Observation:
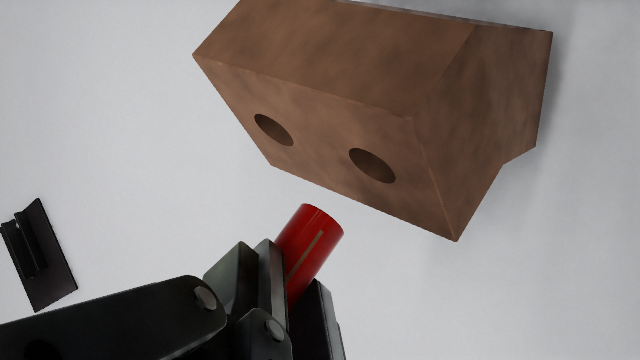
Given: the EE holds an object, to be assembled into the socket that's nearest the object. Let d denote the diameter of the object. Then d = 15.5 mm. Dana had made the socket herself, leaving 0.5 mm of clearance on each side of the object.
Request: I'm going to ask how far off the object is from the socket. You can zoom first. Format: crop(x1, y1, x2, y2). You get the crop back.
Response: crop(240, 110, 430, 300)
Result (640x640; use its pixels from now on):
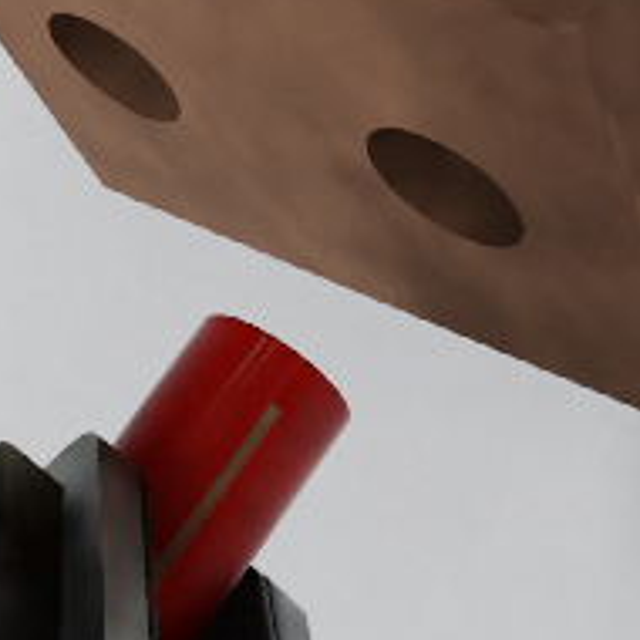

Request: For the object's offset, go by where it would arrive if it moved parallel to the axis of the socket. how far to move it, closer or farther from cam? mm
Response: closer, 1.9 mm

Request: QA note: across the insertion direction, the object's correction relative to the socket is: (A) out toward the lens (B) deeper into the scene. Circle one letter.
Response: A
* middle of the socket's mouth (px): (444, 188)
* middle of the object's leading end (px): (278, 367)
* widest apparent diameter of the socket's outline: 185 px
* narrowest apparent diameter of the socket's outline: 71 px
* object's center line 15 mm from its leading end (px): (178, 507)
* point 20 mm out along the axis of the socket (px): (321, 366)
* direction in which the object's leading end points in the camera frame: [0.56, -0.76, 0.32]
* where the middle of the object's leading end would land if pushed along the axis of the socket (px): (412, 176)
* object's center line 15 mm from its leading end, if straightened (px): (179, 508)
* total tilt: 1 degree
